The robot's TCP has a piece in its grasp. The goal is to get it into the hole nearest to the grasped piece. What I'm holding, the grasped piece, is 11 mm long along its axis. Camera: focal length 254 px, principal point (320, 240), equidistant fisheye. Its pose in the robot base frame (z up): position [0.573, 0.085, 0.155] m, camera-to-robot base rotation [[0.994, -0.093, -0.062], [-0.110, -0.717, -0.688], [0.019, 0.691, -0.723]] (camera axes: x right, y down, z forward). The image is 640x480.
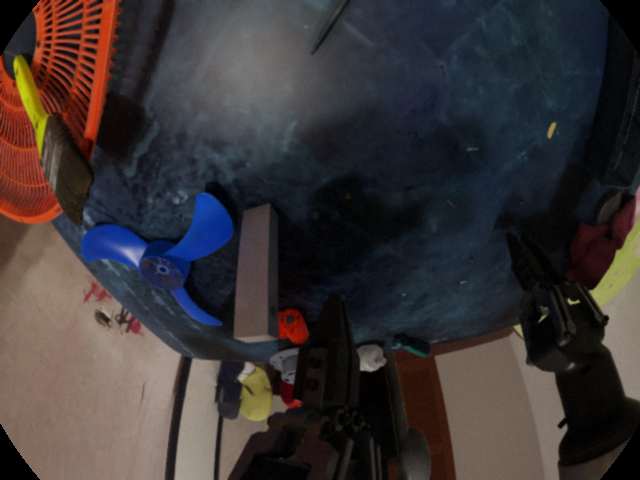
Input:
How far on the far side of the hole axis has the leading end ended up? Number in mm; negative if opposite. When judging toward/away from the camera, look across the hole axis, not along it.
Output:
-2
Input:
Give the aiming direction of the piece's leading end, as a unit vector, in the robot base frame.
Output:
[-0.97, -0.25, 0.07]
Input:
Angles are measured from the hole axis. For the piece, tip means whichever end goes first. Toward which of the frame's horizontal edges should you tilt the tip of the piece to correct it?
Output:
Toward the top edge
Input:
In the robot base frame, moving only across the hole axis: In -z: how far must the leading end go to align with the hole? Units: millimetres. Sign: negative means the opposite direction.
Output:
1
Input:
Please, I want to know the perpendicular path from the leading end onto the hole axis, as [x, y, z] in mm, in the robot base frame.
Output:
[0.3, -1.4, -0.8]
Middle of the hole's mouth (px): (272, 311)
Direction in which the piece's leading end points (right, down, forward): [-0.93, 0.31, 0.18]
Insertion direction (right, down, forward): [-0.95, 0.23, 0.19]
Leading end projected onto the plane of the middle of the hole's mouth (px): (271, 311)
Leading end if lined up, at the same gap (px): (327, 302)
